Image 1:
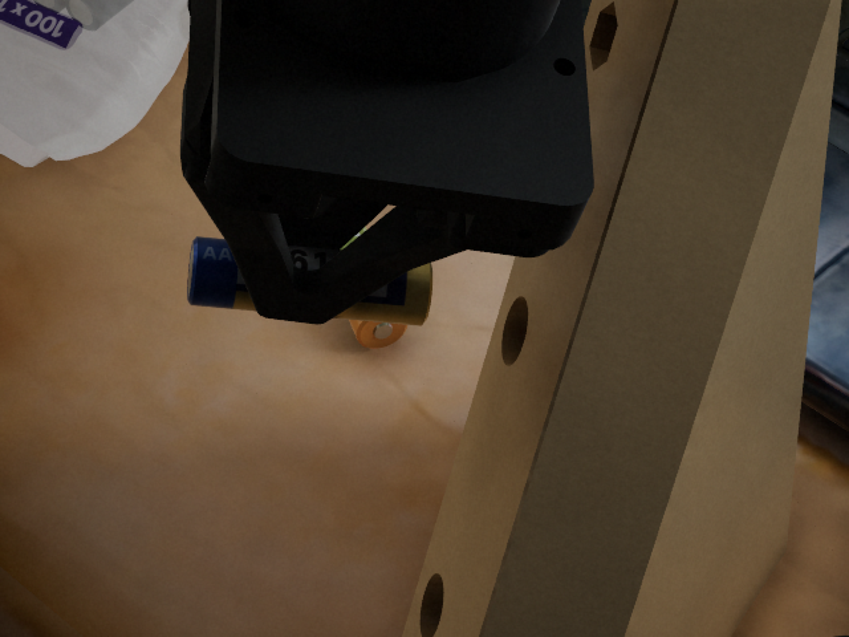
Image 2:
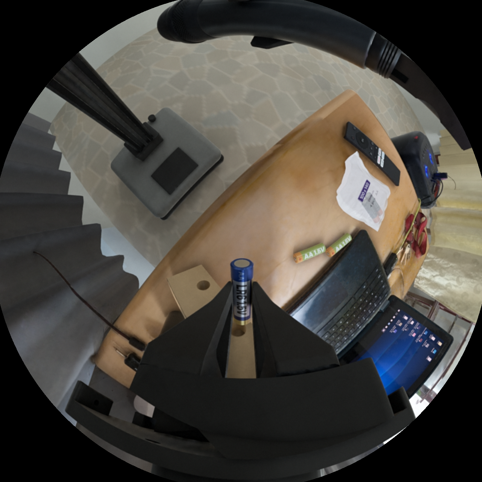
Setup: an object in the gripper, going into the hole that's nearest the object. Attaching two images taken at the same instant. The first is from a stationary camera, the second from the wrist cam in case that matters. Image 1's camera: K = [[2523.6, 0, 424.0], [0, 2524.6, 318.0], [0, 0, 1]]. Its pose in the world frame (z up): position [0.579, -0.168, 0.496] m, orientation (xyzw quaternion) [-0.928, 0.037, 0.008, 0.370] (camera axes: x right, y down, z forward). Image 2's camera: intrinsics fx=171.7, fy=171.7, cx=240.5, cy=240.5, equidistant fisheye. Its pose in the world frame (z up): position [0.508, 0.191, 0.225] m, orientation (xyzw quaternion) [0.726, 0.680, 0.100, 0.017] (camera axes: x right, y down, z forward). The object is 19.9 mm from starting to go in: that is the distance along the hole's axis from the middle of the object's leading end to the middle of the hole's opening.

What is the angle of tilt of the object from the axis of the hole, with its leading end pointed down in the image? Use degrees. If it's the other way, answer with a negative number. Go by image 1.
-6

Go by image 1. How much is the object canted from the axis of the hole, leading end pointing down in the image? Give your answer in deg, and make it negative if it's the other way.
-6

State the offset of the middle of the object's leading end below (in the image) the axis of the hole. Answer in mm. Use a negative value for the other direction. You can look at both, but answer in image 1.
-4.4

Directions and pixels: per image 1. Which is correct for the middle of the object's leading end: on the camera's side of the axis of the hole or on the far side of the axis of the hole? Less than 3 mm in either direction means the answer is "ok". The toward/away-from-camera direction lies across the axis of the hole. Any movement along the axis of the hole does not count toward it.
ok

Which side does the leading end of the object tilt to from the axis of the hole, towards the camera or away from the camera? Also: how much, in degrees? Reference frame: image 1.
towards, 7°

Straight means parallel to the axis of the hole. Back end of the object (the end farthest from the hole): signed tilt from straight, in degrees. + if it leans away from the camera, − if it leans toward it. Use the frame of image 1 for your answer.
7°
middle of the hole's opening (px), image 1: (514, 331)
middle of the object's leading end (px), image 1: (429, 292)
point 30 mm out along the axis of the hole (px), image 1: (381, 304)
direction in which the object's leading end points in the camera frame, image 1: [0.98, 0.09, 0.16]
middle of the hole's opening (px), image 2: (237, 329)
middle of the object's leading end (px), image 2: (242, 319)
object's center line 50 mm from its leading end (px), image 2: (241, 263)
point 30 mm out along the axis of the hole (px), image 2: (236, 309)
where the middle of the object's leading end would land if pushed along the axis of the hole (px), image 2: (242, 331)
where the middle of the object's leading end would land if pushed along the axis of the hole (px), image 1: (517, 310)
